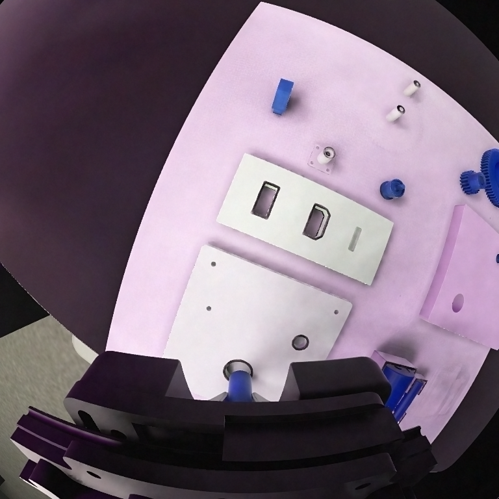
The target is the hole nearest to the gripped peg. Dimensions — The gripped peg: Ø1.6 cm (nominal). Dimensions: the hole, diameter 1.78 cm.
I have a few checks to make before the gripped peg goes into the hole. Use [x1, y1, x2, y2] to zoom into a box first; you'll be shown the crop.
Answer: [190, 320, 290, 420]
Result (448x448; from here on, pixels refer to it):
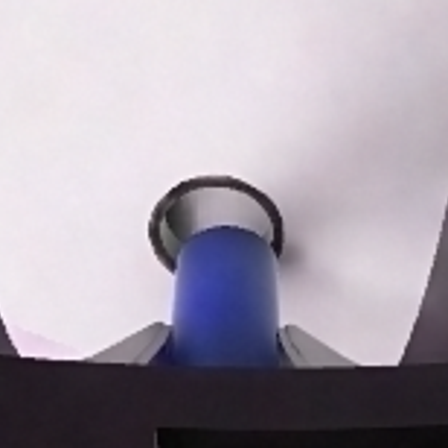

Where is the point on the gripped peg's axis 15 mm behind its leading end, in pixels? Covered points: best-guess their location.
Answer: [225, 319]

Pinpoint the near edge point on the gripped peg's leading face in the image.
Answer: [228, 223]

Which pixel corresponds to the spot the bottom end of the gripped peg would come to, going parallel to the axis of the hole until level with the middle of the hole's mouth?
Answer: [227, 252]

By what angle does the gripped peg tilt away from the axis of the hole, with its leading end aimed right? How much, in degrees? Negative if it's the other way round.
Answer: 0

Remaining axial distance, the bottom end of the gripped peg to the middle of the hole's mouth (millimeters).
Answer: 3.7 mm

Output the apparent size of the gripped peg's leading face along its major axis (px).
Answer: 100

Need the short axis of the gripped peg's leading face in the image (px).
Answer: 80

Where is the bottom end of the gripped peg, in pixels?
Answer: [227, 265]

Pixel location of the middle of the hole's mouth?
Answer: [216, 234]

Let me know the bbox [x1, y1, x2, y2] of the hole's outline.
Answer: [160, 187, 272, 279]

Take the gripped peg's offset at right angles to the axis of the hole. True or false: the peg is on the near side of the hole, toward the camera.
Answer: False

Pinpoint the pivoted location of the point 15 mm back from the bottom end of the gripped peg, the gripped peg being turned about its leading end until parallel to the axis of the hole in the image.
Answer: [225, 318]

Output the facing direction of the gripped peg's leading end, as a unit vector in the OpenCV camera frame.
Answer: [-0.02, -0.07, 1.00]
